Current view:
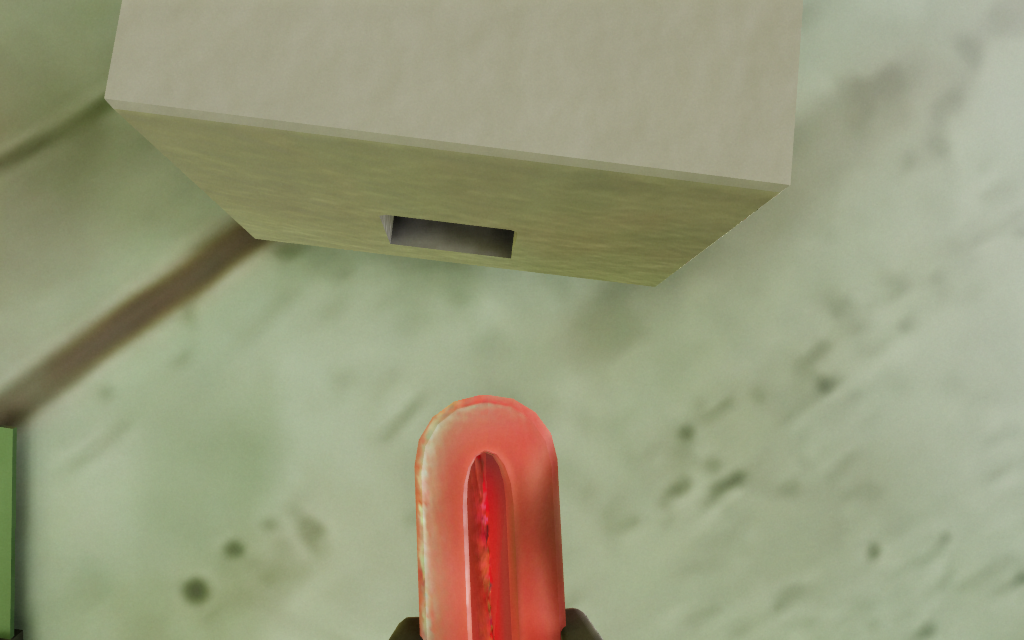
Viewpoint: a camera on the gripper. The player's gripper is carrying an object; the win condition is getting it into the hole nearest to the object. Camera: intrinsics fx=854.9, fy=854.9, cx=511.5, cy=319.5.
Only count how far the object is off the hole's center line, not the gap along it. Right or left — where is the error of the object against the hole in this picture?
Right

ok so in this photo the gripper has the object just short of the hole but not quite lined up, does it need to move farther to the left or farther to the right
farther to the left

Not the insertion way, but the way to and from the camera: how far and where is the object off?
6.1 mm too close to the camera

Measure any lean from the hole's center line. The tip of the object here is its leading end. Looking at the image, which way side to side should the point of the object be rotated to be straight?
Right

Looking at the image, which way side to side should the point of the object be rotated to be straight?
Right
